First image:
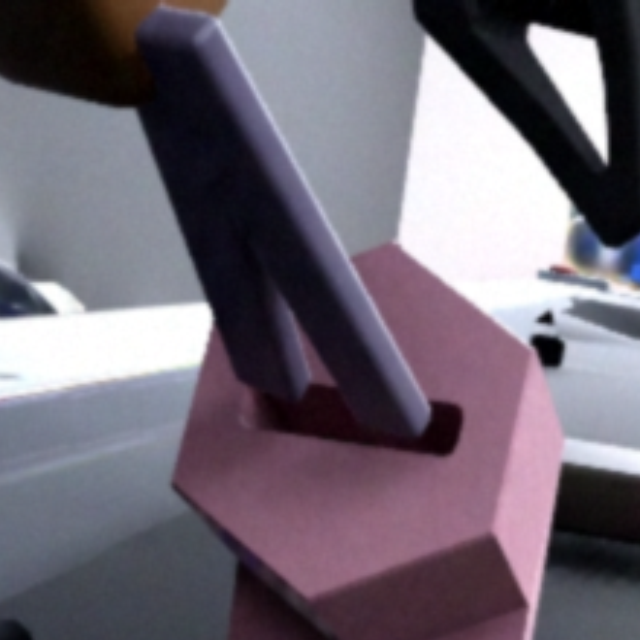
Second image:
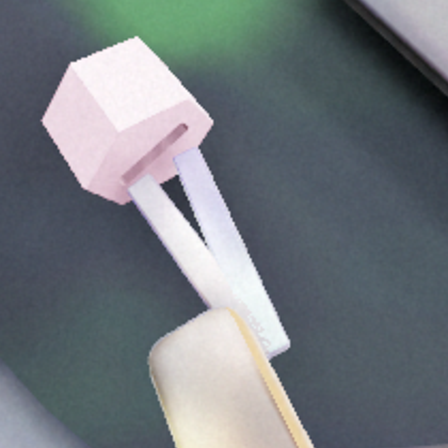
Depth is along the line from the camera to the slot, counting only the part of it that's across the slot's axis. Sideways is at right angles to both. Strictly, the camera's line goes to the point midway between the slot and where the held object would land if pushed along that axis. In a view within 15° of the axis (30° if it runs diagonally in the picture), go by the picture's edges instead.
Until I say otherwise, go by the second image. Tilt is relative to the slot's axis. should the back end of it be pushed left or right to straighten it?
right

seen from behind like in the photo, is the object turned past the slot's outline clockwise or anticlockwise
clockwise

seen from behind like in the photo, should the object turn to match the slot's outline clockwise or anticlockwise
anticlockwise

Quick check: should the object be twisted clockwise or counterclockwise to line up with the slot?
counterclockwise

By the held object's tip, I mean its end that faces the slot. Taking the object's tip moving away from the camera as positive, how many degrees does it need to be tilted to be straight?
-9°

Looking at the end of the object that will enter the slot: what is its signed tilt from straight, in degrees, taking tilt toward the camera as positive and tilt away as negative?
-9°
